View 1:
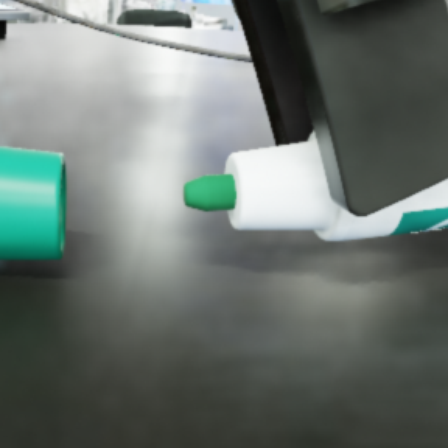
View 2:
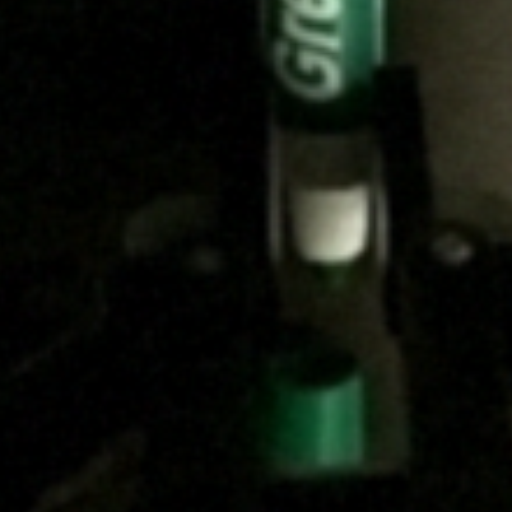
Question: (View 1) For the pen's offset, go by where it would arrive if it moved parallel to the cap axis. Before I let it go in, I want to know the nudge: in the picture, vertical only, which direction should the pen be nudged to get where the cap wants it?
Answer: Down
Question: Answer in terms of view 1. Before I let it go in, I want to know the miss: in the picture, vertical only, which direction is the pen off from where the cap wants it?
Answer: Up
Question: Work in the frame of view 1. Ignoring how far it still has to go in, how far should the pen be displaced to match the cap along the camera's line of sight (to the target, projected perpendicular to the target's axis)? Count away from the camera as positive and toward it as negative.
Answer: +4.1 mm
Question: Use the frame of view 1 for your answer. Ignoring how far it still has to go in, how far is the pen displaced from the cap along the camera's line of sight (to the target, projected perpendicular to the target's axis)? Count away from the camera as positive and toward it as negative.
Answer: -4.1 mm
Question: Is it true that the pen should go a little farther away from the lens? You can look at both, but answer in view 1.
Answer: Yes
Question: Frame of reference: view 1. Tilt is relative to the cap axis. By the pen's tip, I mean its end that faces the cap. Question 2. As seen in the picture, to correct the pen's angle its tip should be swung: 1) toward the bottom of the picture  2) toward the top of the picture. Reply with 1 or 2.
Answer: 2
